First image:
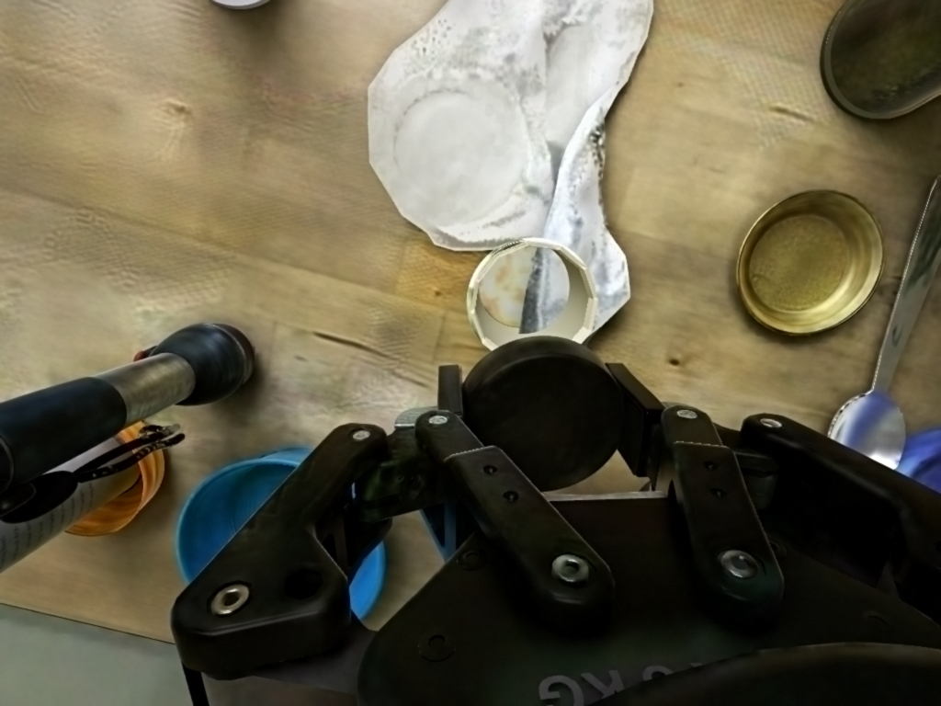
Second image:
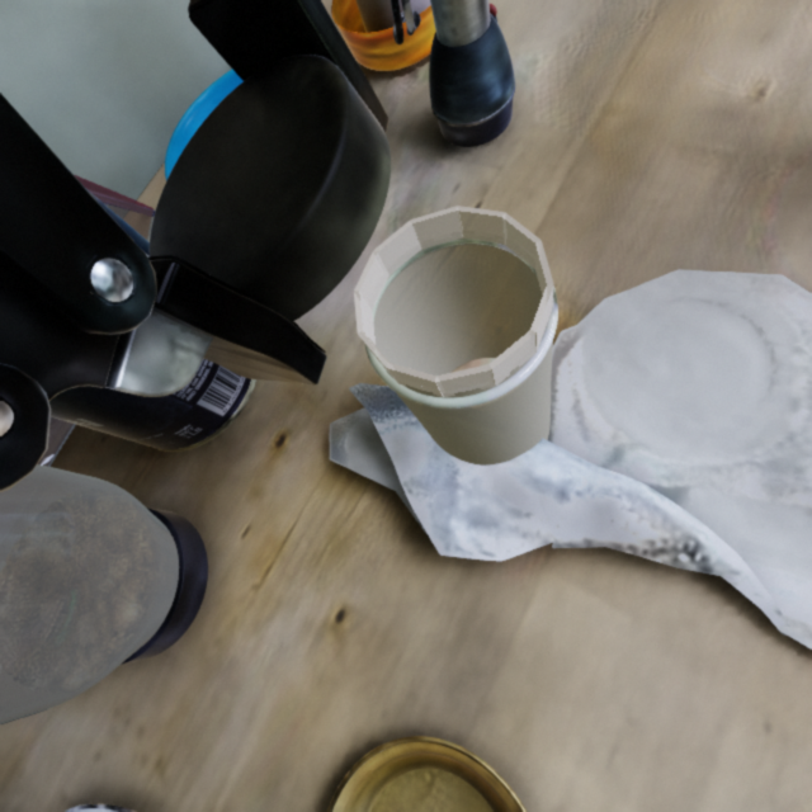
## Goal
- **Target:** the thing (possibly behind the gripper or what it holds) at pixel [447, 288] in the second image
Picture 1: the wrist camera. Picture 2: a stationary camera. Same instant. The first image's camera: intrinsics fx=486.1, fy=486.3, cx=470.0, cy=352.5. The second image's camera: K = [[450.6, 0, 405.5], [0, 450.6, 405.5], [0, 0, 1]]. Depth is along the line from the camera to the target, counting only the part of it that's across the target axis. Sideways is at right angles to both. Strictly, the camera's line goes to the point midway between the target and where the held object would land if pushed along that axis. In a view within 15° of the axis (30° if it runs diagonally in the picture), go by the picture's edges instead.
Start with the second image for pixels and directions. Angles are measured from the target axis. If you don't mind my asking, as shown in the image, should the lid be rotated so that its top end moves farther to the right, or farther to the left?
Its top end should move 14° farther to the right.
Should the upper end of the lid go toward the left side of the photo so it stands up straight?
No
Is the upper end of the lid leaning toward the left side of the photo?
Yes
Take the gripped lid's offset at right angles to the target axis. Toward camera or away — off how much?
19.1 mm away from the camera.
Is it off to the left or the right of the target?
left
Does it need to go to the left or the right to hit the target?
right
